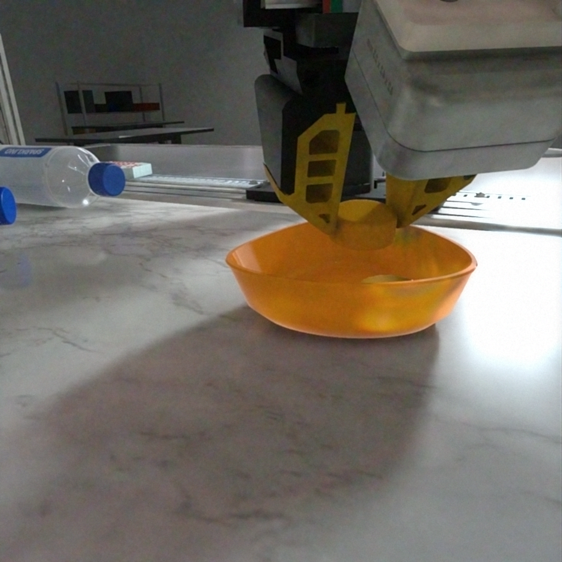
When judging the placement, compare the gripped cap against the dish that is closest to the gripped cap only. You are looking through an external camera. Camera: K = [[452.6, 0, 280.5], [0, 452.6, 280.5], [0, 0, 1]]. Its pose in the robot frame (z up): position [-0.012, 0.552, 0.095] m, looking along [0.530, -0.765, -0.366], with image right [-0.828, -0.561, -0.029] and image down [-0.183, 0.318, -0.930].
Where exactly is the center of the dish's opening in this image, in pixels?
[347, 246]
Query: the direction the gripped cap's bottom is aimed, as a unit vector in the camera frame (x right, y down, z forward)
[0.02, 0.85, 0.53]
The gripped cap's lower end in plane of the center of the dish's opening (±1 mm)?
no
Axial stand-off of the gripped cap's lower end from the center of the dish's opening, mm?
6.5 mm
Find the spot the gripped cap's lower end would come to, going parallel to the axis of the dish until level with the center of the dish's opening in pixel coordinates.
[360, 249]
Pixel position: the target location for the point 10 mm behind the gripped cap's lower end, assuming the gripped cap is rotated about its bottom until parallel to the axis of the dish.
[362, 214]
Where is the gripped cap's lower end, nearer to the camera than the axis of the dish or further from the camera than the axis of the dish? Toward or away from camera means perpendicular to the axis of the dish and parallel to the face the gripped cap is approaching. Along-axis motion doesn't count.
nearer
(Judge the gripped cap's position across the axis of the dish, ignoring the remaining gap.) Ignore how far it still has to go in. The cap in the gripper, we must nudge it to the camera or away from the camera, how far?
Away from the camera, 4.2 mm.
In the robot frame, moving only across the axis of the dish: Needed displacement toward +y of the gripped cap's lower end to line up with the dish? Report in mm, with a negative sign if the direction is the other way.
-1.2
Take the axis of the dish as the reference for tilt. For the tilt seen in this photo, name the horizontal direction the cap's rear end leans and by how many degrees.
Right, 2.3°
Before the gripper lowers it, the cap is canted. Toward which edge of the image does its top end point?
Right
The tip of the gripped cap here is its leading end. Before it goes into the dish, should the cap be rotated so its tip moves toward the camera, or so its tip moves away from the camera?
It should be rotated so its tip moves toward the camera.
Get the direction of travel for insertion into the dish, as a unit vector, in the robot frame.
[0.00, 0.00, -1.00]
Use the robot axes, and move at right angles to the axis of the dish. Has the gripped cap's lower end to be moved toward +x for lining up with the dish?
yes
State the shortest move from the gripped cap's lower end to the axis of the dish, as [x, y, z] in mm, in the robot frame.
[7.4, -1.2, 0.0]
